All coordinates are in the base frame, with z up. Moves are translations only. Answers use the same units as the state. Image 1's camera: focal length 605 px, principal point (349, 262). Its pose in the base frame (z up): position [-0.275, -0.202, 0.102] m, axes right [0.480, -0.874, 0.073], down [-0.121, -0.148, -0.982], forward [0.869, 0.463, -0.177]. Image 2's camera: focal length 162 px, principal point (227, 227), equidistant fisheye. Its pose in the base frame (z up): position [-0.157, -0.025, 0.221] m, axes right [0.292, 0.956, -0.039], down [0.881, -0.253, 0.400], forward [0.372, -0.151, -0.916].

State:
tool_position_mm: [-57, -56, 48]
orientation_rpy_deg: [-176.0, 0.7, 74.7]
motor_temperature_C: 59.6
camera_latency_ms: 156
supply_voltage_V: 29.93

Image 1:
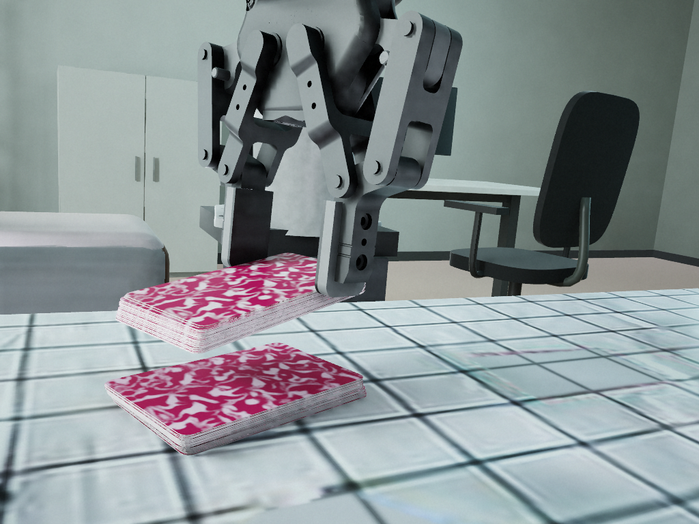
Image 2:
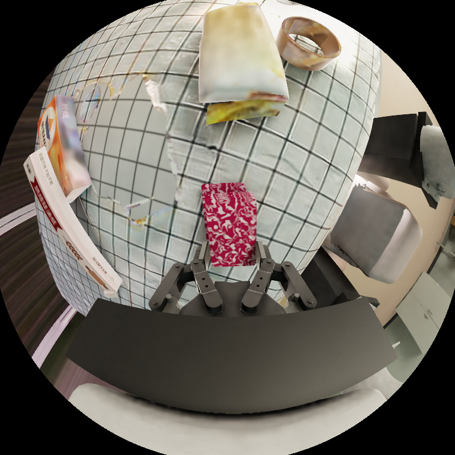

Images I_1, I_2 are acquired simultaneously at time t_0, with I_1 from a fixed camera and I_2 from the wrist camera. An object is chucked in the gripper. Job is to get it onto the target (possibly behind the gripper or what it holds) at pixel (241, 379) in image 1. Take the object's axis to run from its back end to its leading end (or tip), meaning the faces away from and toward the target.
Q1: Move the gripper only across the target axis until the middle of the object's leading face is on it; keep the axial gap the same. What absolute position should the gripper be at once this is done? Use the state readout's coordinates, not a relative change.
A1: [-67, -63, 48]

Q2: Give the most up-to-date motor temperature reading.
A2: 59.6 C
